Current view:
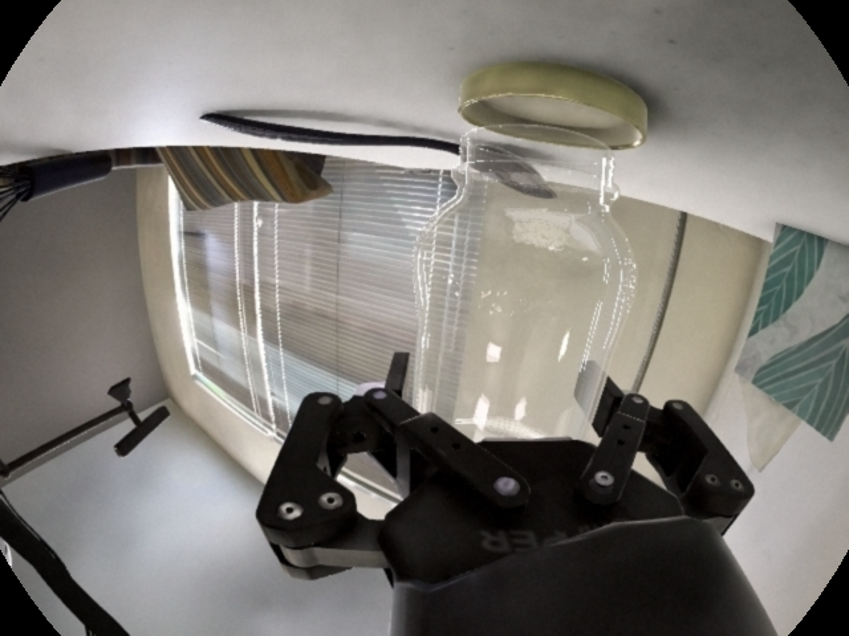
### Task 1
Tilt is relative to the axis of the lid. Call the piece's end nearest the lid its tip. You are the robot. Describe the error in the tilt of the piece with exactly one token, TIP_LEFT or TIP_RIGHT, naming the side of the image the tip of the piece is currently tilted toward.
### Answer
TIP_LEFT
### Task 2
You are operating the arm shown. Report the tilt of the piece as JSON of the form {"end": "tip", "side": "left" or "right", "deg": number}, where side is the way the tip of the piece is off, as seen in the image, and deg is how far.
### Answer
{"end": "tip", "side": "left", "deg": 2}
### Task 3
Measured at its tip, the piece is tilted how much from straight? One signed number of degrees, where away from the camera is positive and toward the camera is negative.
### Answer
+3°
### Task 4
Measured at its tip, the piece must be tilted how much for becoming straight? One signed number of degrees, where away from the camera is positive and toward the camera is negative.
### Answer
-3°
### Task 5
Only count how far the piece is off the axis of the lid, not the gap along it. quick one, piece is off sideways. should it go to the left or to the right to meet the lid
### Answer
to the right
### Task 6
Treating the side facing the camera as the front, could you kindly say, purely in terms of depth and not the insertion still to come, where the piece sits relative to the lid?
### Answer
Behind it
